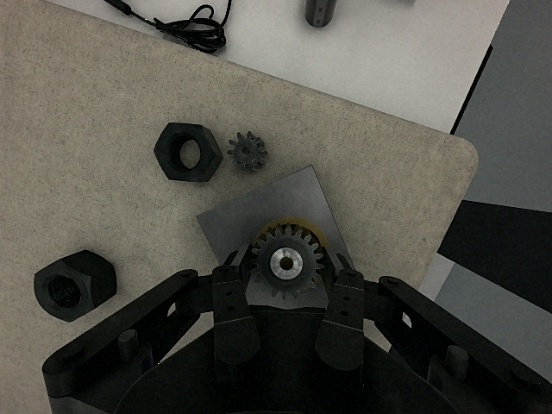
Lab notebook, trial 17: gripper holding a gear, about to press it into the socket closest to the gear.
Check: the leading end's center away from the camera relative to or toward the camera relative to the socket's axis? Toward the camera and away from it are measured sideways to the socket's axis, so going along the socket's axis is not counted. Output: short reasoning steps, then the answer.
Leading end at [286, 254], socket at [290, 255]
Gap along the axis ≈ 4.5 mm
Pushed straight in, it lands at [286, 252]
Its miss has a component of 2.7 px toward the camera
Scale that way ≈ 1.21 px/mm
Offset = 2.7 / 1.21 = 2.2 mm
Final answer: toward
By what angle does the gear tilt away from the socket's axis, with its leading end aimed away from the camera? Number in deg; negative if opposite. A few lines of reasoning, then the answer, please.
If it were straight, the gear would be seen about 22° from end-on
It's seen about 17° from end-on
Its rear end leans 22 - 17 = 5° toward the camera, so its leading end points away from the camera
Final answer: 5
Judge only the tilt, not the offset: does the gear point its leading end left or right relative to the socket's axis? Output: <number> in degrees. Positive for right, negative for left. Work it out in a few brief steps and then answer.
Leading end at [286, 254]
20 mm back along its center line: [286, 263]
If it were straight, that would be at [286, 266]
The difference has a component of 0.2 px right
At about 1.49 px/mm, that's 0.2 / 1.49 = 0.1 mm
Its rear end leans asin(0.1 / 20) = 0° that way
Final answer: 0
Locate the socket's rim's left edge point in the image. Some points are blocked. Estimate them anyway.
[258, 254]
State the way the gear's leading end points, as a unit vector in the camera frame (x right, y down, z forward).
[0.06, -0.07, 1.00]
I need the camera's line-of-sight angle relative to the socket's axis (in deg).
22 degrees
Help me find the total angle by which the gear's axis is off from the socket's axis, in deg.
5 degrees
